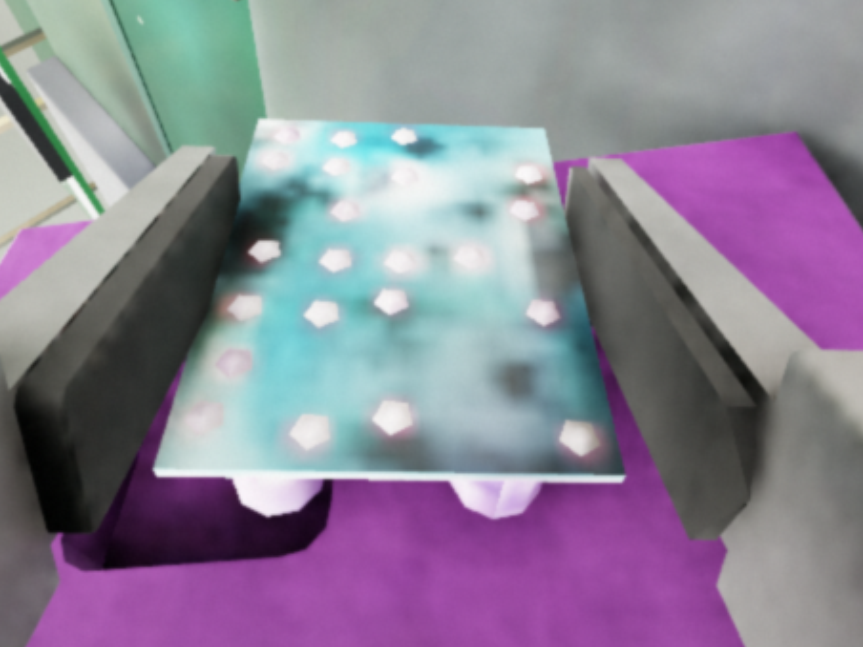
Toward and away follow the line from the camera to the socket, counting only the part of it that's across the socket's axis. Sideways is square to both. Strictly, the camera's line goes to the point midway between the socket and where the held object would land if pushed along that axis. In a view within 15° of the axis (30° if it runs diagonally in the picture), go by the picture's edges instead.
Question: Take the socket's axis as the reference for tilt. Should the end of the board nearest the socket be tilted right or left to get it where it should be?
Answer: right
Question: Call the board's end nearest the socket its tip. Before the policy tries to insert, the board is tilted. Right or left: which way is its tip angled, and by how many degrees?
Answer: Left, 11 degrees
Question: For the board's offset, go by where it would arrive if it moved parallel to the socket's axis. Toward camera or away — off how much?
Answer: 14 mm toward the camera.
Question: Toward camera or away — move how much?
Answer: 14 mm away from the camera.
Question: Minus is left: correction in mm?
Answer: -23 mm
